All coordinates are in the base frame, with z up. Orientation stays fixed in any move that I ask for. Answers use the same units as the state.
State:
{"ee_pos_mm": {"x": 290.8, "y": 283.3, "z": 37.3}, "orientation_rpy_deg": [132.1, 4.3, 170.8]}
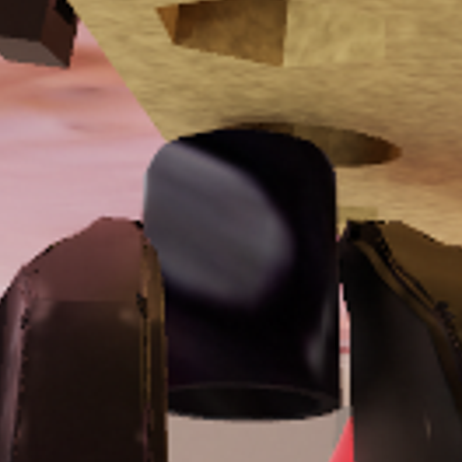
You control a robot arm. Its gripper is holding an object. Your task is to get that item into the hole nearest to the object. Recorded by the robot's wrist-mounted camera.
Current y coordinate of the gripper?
283.3 mm

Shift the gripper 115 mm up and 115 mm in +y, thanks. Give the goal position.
{"x": 290.8, "y": 398.3, "z": 152.3}
